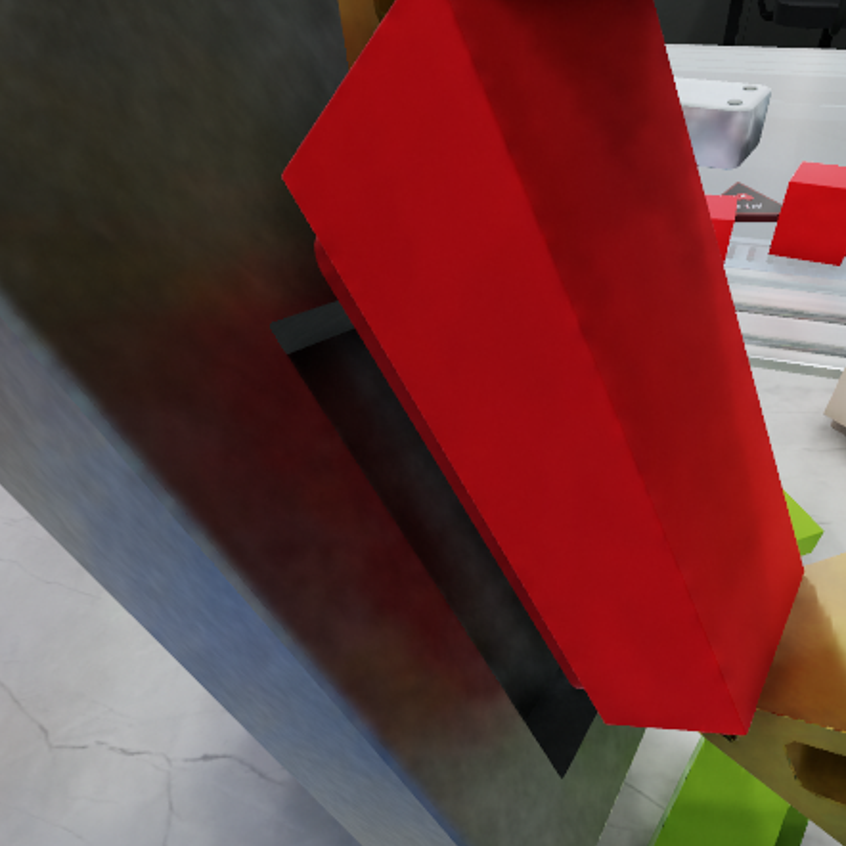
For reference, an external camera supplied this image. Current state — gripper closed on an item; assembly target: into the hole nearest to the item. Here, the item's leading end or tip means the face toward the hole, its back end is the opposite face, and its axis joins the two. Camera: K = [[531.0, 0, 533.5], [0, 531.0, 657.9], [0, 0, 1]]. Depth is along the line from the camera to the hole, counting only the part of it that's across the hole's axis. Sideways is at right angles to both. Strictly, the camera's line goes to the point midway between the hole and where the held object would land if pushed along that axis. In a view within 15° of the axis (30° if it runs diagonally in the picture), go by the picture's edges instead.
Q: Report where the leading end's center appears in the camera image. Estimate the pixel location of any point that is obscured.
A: (527, 467)

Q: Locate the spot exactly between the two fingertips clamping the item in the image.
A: (555, 460)

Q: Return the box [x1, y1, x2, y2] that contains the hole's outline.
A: [266, 262, 632, 780]

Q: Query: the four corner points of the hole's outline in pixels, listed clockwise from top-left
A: (266, 323), (453, 262), (632, 644), (562, 780)

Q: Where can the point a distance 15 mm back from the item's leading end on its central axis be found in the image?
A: (625, 431)

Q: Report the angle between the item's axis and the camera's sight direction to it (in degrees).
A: 50

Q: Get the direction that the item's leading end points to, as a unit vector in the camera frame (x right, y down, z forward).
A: [-0.74, 0.02, 0.68]

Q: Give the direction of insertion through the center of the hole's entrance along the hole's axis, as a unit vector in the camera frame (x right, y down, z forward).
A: [-0.78, 0.08, 0.62]

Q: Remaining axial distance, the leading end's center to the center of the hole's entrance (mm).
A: 5.6 mm

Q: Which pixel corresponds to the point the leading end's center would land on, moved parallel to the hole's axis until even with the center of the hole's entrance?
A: (495, 479)

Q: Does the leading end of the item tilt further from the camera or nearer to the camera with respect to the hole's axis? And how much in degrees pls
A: 5° further

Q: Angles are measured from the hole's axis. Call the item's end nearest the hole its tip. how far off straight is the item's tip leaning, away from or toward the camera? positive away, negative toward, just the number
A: +5°

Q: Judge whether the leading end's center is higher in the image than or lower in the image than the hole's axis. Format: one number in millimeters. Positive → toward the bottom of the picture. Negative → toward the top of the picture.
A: -8.1

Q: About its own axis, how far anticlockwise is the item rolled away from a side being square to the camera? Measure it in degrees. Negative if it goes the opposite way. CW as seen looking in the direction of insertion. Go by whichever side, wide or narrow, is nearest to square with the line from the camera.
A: 15

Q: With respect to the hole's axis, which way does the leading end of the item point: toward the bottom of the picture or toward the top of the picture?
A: up

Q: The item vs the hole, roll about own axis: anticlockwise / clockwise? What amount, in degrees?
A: 2° anticlockwise

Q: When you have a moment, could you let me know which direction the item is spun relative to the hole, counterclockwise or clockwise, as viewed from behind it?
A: Counterclockwise
